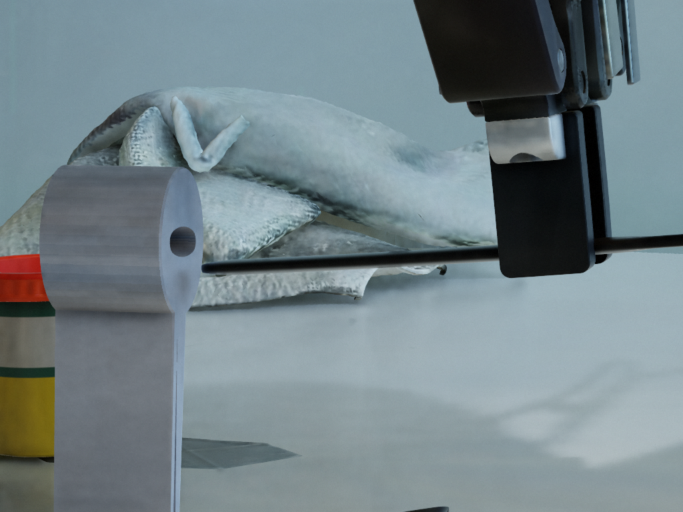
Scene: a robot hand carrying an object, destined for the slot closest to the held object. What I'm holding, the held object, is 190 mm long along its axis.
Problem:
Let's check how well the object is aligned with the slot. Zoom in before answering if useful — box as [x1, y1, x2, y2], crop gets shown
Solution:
[120, 100, 510, 490]
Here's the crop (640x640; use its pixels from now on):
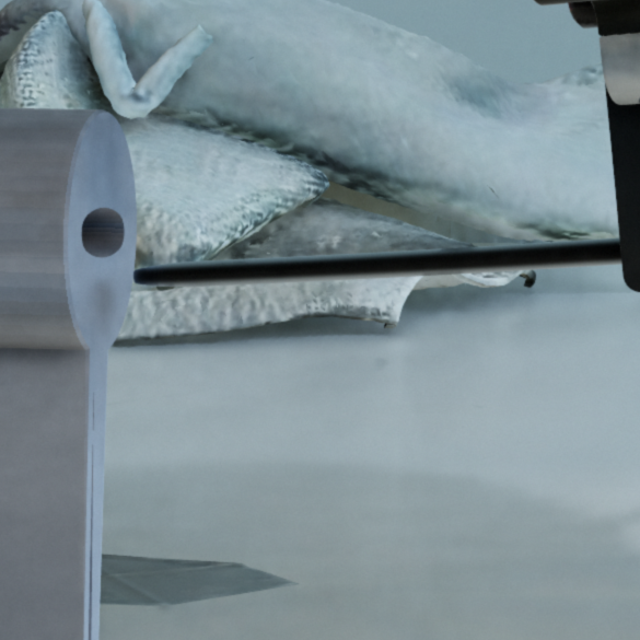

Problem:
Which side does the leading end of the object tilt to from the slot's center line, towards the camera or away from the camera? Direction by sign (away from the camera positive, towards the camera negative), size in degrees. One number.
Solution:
7.8

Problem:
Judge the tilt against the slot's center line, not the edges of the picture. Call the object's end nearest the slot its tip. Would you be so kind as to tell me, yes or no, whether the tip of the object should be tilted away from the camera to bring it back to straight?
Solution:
No

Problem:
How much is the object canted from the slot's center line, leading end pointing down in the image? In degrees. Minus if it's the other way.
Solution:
4.8

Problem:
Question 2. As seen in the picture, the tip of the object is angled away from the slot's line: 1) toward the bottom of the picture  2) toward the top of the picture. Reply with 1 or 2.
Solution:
1

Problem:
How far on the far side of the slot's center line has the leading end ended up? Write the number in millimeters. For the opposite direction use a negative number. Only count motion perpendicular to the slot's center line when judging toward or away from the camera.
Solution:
-0.1

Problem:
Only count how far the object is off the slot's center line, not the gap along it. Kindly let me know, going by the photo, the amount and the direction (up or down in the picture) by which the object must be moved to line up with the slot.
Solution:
Up, 6.6 mm

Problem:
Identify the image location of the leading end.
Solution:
[138, 276]

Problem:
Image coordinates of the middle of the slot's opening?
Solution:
[103, 232]

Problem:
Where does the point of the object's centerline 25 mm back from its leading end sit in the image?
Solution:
[290, 267]

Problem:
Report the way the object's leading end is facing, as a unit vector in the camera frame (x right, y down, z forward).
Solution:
[-0.94, 0.06, 0.35]

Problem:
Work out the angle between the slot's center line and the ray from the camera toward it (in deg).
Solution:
73.5

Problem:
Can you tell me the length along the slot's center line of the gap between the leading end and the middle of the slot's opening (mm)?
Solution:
5.8

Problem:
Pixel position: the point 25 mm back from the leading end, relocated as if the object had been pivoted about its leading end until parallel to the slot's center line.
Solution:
[297, 280]

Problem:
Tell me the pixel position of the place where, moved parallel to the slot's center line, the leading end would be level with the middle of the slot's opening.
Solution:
[102, 275]
